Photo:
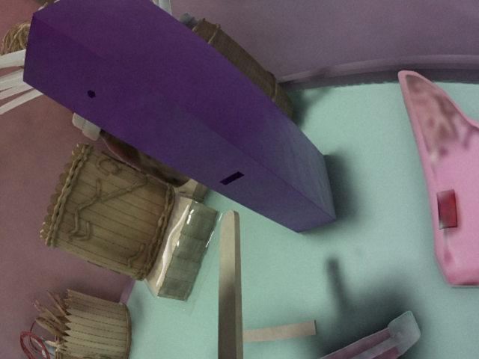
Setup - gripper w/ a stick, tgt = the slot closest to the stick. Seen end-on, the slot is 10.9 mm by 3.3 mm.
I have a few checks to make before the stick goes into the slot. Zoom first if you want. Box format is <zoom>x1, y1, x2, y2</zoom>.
<zoom>150, 140, 320, 310</zoom>
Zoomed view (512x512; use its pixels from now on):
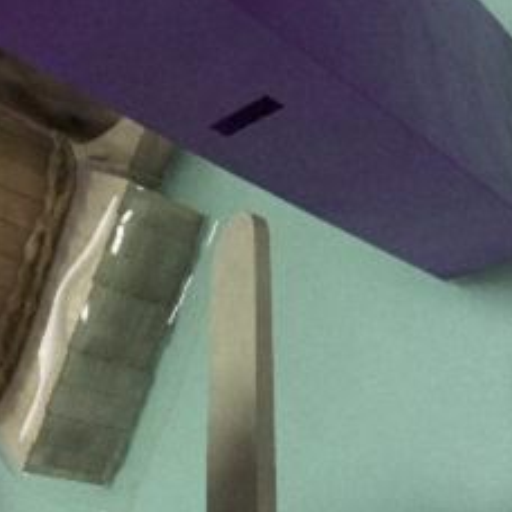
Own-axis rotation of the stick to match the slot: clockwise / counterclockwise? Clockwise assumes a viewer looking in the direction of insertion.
Clockwise
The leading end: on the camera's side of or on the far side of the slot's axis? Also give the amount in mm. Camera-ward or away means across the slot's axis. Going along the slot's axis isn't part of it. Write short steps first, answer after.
Leading end at [239, 217], slot at [245, 117]
Gap along the axis ≈ 14.4 mm
Pushed straight in, it lands at [247, 116]
Its miss has a component of 0.2 px towards the camera
Scale that way ≈ 4.38 px/mm
Offset = 0.2 / 4.38 = 0.0 mm
So: 0.0 mm
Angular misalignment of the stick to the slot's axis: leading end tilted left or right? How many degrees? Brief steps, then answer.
Leading end at [239, 217]
30 mm back along its center line: [239, 473]
If it were straight, that would be at [222, 478]
The difference has a component of 16.0 px right
At about 10.16 px/mm, that's 16.0 / 10.16 = 1.6 mm
Its tail end leans asin(1.6 / 30) = 3° that way, so its leading end points left
So: 3 degrees left
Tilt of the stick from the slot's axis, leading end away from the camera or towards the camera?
Away
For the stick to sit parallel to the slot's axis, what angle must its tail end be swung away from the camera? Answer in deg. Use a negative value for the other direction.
9
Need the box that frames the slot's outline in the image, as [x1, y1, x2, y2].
[208, 94, 284, 137]
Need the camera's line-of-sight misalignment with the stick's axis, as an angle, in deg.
56
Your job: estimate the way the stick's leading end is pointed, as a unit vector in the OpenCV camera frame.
[-0.02, -0.73, 0.68]
